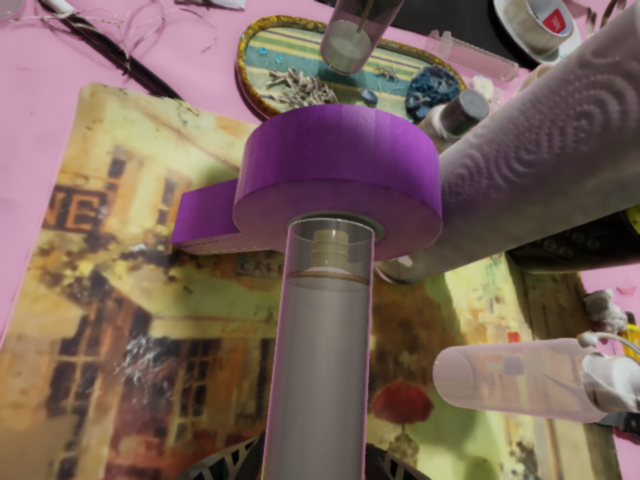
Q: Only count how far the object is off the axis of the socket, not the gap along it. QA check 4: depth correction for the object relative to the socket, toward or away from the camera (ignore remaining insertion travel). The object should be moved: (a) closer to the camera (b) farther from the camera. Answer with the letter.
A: b

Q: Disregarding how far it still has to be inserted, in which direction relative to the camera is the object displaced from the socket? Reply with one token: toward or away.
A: toward

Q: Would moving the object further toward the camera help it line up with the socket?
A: No

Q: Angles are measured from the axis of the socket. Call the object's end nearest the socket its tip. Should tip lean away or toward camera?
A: away

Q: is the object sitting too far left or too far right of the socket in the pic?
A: too far left

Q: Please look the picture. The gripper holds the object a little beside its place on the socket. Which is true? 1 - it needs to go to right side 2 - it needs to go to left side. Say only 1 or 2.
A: 1

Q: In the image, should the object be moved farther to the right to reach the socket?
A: Yes
